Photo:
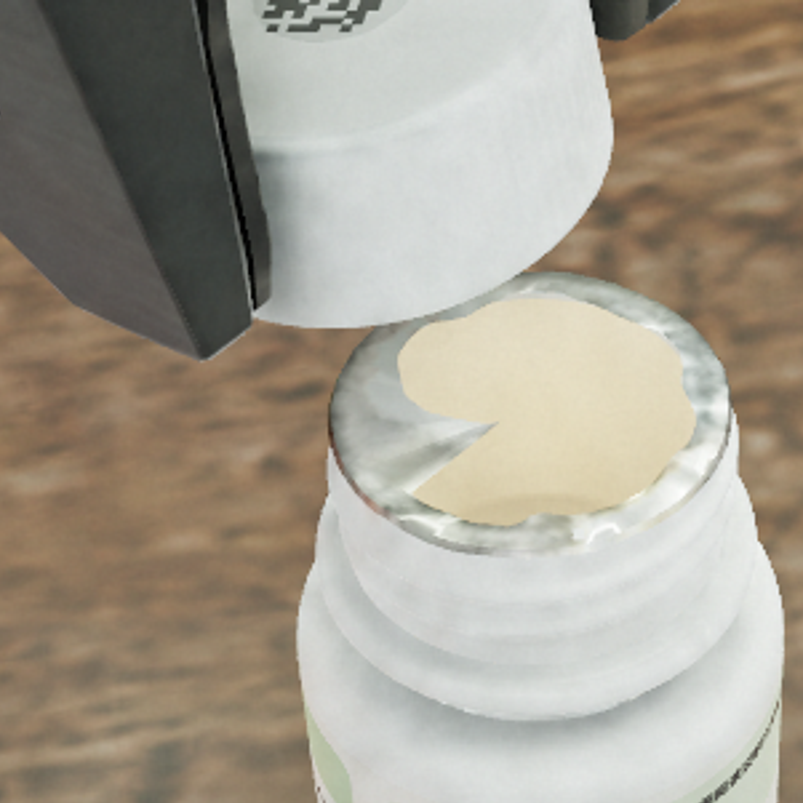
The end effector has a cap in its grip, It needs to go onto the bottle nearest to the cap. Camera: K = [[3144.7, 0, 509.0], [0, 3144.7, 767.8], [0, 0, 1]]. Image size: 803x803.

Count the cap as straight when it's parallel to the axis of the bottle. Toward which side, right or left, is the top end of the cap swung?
left
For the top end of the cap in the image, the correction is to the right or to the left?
right
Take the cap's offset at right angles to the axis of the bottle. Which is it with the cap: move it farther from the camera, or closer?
Move it closer to the camera, 7 mm.
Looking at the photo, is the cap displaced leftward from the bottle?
Yes
